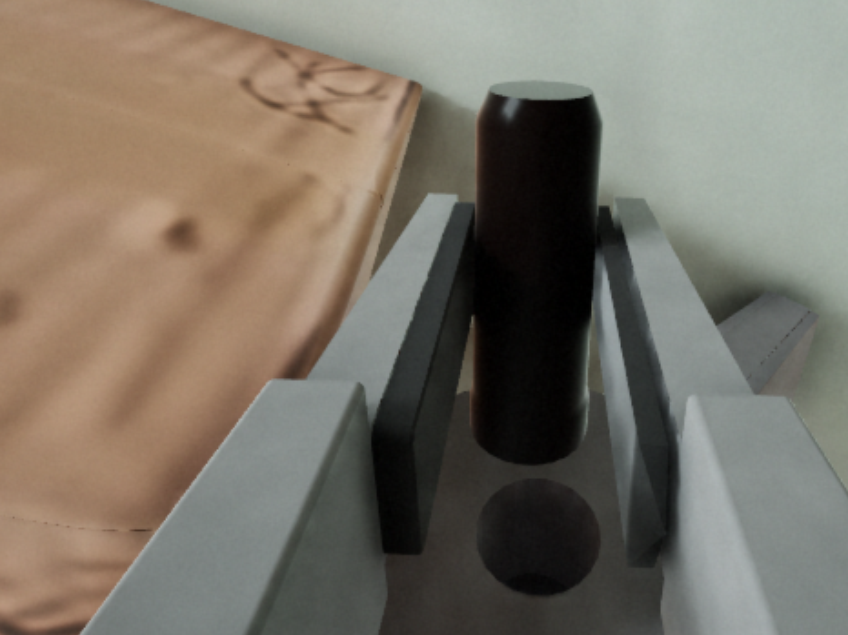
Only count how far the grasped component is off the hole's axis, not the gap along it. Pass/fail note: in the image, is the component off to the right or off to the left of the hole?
Off to the left
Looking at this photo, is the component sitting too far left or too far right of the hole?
It's sitting too far left.
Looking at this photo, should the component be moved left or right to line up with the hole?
It should be moved right.
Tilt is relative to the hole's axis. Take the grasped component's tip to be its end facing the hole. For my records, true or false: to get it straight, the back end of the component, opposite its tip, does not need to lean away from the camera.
True
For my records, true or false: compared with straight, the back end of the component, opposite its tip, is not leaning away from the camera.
False
